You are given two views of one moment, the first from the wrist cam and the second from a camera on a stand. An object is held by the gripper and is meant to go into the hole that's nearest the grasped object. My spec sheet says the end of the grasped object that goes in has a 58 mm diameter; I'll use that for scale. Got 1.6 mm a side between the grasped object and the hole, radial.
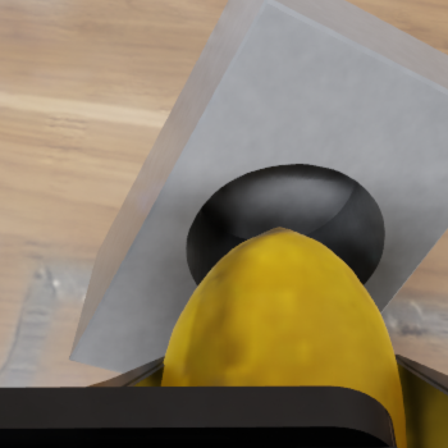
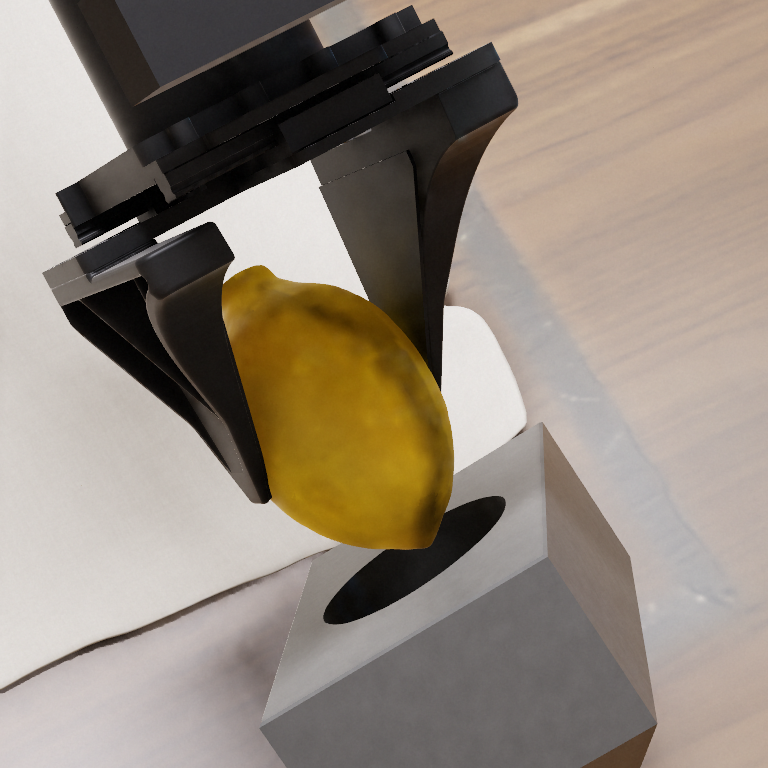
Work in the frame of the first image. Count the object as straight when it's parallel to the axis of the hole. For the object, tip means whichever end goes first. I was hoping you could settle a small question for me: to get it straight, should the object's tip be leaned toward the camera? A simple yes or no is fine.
No
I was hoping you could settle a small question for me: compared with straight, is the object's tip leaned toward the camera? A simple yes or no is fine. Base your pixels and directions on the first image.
Yes
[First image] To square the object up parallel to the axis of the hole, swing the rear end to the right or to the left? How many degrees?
8° right
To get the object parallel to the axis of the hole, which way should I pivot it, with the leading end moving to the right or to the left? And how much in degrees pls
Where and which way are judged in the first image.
8° left
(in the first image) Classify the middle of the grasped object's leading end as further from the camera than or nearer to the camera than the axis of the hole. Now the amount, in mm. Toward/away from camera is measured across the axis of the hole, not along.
10.3 mm nearer
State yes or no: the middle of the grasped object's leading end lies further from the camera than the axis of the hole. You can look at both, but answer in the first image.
No
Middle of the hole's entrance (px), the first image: (287, 248)
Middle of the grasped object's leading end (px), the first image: (279, 228)
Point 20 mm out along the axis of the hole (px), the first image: (295, 296)
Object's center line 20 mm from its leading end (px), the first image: (279, 294)
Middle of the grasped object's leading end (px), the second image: (429, 546)
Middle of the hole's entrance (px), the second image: (413, 559)
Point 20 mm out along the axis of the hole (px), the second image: (374, 501)
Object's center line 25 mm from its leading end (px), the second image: (378, 474)
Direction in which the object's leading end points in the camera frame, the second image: [0.56, 0.79, -0.25]
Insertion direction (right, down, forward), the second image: [0.55, 0.82, 0.16]
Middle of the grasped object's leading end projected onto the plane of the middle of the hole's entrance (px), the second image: (434, 554)
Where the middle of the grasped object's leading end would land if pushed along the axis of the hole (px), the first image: (278, 222)
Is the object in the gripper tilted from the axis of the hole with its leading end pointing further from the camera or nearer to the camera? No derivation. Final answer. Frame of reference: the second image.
Nearer
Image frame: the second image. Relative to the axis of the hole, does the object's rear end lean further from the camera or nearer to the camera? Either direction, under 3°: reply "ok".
Further
